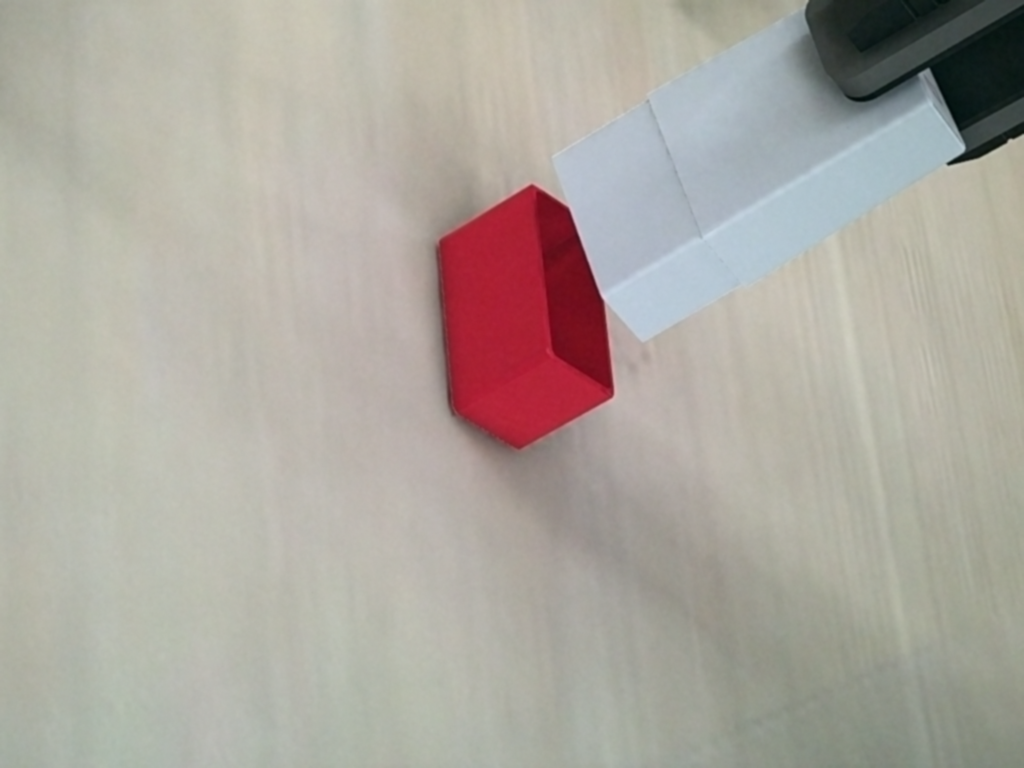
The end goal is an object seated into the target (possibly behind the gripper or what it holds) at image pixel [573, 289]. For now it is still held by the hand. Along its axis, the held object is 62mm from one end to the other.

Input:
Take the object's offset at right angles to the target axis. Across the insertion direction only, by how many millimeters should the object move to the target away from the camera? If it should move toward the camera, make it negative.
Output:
+4 mm
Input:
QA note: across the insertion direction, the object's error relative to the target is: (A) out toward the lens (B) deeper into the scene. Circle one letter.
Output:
A
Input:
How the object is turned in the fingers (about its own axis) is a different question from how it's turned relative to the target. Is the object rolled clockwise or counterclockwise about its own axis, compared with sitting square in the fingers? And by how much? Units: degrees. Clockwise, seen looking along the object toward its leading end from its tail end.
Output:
0°
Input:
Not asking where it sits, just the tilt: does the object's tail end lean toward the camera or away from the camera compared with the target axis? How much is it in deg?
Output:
17° away
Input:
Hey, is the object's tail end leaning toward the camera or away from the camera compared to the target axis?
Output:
Away
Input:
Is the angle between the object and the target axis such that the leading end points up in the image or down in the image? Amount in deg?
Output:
0°
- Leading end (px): (596, 249)
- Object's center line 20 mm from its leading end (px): (698, 188)
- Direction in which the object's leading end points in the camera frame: [-0.84, 0.49, 0.23]
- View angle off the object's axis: 79°
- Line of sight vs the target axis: 62°
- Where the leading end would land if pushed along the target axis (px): (552, 274)
